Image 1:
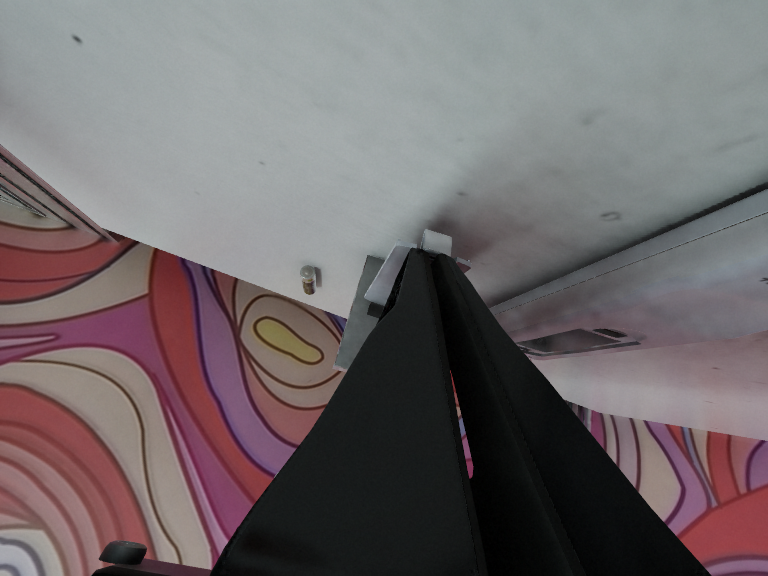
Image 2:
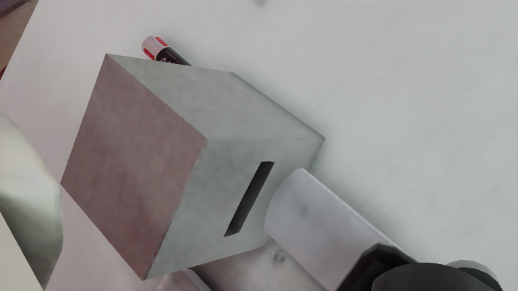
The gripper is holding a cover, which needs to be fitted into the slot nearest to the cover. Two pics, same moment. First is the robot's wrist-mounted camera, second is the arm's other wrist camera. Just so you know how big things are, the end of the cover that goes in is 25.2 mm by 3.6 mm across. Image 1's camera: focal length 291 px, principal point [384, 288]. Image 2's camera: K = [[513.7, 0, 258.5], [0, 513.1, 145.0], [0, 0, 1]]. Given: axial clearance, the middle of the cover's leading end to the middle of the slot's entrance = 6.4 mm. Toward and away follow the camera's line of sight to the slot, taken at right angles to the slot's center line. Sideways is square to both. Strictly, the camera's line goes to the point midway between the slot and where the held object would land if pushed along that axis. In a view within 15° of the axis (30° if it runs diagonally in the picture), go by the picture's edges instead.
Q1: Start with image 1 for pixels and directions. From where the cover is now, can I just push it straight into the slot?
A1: Not yet. Swing the cover's tail end 3° left, pivoting on its leading end. Turn it 3° clockwise, as seen from its tail end. Shift the cover 5.6 mm right and 4.3 mm toward the bottom of the picture. Then push it straight in.
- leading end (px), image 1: [387, 304]
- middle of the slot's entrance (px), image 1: [395, 315]
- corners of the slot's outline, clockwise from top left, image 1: [370, 300], [423, 316], [420, 331], [366, 315]
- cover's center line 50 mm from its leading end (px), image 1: [422, 266]
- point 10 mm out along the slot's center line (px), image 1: [400, 311]
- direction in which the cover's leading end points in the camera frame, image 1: [-0.23, 0.31, 0.92]
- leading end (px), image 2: [276, 193]
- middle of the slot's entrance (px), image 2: [248, 199]
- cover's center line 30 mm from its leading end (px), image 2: [348, 257]
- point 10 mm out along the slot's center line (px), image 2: [270, 218]
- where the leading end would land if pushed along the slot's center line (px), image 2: [262, 182]
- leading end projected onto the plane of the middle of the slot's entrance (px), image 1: [385, 307]

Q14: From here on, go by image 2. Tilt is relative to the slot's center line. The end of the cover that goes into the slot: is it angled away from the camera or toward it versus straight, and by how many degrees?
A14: Toward the camera, 3°

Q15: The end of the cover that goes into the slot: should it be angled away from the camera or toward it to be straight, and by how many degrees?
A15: Away from the camera, 3°
